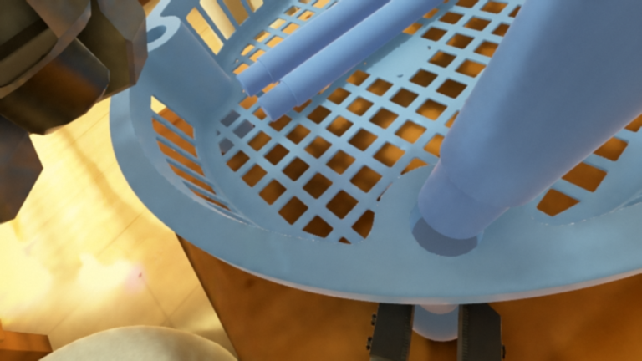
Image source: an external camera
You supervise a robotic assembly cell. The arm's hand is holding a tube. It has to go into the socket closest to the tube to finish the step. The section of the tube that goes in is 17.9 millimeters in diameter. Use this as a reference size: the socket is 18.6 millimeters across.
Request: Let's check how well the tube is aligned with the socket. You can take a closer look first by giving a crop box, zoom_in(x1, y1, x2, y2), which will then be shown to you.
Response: zoom_in(282, 0, 642, 360)
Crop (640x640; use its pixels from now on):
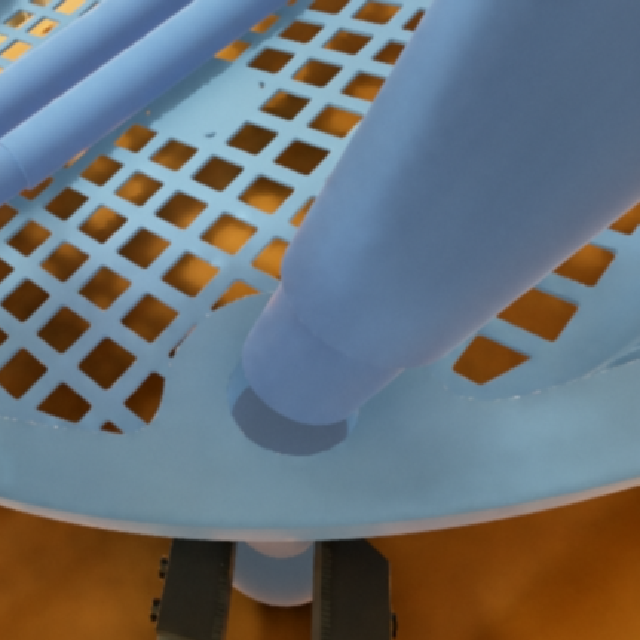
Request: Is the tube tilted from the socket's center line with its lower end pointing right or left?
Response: left
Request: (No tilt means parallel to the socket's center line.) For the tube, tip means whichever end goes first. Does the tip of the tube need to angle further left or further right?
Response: Further right
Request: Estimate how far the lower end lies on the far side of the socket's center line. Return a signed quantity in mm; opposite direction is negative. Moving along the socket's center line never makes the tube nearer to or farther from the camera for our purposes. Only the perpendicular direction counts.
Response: 2.6
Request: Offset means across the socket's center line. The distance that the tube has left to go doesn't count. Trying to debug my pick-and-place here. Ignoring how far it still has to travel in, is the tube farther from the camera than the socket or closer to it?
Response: Farther
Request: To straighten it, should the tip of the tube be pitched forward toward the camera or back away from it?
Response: The tip should be pitched back away from the camera.
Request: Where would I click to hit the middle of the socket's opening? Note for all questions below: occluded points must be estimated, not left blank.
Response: [291, 395]
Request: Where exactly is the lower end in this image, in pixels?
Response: [299, 371]
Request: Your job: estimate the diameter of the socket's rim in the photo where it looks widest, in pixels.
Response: 133 px
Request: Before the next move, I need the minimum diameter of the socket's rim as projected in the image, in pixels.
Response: 112 px
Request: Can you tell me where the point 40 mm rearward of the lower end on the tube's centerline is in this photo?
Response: [484, 155]
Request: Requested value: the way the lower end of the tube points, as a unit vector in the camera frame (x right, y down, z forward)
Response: [-0.06, 0.56, 0.83]
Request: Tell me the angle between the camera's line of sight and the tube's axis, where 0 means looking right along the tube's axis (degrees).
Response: 38 degrees
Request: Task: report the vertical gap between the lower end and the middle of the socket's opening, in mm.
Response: 3.3 mm
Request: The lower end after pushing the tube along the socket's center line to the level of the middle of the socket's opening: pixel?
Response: [298, 380]
